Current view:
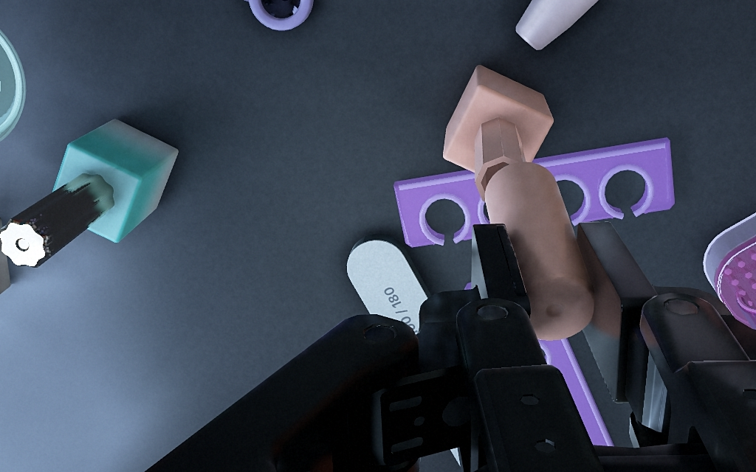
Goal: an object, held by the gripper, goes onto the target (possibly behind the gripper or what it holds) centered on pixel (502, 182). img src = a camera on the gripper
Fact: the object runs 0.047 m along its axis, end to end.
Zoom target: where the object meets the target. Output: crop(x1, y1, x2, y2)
crop(420, 110, 620, 310)
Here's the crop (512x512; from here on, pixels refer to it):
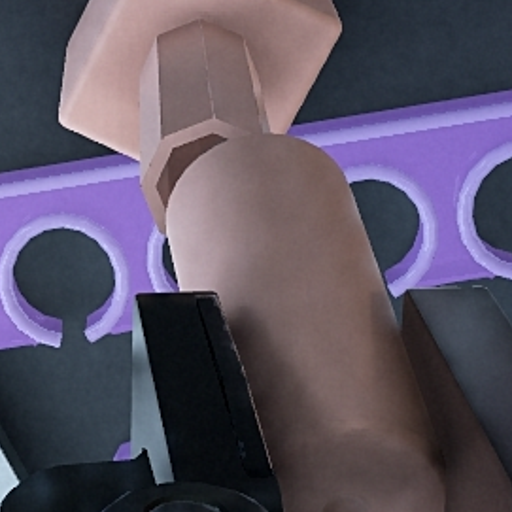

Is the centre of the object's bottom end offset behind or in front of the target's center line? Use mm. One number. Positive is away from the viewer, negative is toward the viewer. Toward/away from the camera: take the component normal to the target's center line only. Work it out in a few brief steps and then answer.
Leading end at (259, 216), target at (211, 186)
Gap along the axis ≈ 3.7 mm
Pushed straight on, it lands at (256, 204)
Its miss has a component of 25.0 px away from the viewer
Scale that way ≈ 9.69 px/mm
Offset = 25.0 / 9.69 = 2.6 mm
Answer: 2.6

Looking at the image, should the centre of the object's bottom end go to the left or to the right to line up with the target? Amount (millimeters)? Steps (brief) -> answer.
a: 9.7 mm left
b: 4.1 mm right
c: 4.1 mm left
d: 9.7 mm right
Leading end at (259, 216), target at (211, 186)
Gap along the axis ≈ 3.7 mm
Pushed straight on, it lands at (256, 204)
Its miss has a component of 42.6 px to the right
Scale that way ≈ 10.33 px/mm
Offset = 42.6 / 10.33 = 4.1 mm
Answer: c

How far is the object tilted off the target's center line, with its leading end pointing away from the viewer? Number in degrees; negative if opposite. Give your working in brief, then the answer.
Leading end at (259, 216)
30 mm back along its center line: (309, 390)
If it were straight, that would be at (279, 329)
The difference has a component of 67.9 px away from the viewer
At about 11.06 px/mm, that's 67.9 / 11.06 = 6.1 mm
Its tail end leans asin(6.1 / 30) = 12° that way, so its leading end points toward the viewer
Answer: -12

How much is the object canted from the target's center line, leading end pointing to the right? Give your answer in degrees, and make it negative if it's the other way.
-3
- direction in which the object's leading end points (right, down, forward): [0.01, -0.53, 0.85]
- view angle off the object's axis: 31°
